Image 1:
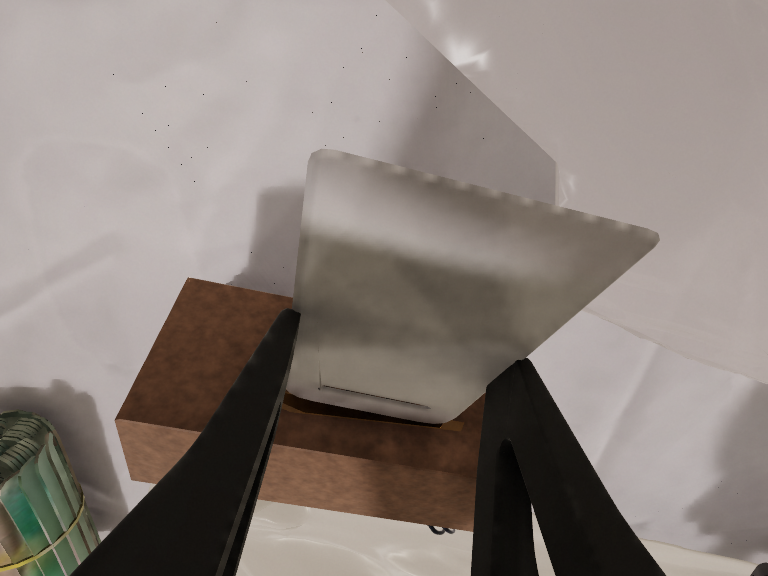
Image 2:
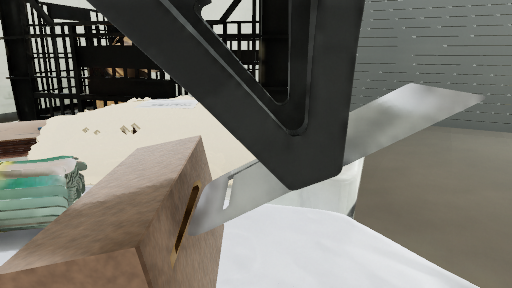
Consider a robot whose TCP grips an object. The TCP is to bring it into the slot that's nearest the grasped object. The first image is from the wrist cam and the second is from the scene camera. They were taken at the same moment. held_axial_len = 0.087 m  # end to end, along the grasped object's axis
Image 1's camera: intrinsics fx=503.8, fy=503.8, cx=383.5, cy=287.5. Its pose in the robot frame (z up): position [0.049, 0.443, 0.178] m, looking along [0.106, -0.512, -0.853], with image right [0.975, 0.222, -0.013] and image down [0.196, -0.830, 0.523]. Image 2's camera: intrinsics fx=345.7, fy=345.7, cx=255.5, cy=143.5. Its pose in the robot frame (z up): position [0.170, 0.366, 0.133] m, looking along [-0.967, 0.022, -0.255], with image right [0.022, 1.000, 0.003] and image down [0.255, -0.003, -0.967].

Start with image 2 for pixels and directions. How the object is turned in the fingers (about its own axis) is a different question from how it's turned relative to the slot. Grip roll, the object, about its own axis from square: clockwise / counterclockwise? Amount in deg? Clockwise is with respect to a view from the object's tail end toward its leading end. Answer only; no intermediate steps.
1° clockwise
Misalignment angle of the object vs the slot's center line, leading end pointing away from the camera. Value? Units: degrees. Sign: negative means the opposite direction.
7
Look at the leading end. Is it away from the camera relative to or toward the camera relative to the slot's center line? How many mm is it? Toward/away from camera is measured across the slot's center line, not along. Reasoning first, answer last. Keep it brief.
Image 2: leading end at (195, 207), slot at (188, 209)
Image 1: leading end at (365, 411), slot at (358, 413)
Let g be the gap along the axis, d the offset away from image 2's camera, and s the offset downward in image 2
s ≈ -0.1 mm
In image 2 it looks 2.2 mm out along the axis: 0.97 g + 0.25 d = 2.2
In image 1 it looks 1.5 mm across the axis (right is positive): -0.98 d + 0.21 s = 1.5
Solving: g = 2.7 mm, d = -1.6 mm
=> 1.6 mm toward
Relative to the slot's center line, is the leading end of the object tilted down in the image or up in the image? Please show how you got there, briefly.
Leading end at (195, 207)
50 mm back along its center line: (332, 141)
If it were straight, that would be at (343, 177)
The difference has a component of 36.9 px up in the image
At about 3.11 px/mm, that's 36.9 / 3.11 = 11.9 mm
Its tail end leans asin(11.9 / 50) = 14° that way, so its leading end points down in the image
=> Down
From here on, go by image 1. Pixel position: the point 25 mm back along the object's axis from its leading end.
(385, 378)
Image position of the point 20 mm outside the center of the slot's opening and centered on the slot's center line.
(373, 368)
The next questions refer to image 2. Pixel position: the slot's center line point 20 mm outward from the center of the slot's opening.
(246, 197)
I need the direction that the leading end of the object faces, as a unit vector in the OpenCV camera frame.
[-0.89, 0.44, 0.11]
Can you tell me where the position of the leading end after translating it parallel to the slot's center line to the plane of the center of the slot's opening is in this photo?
(187, 209)
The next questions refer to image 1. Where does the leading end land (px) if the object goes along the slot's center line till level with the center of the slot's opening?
(363, 416)
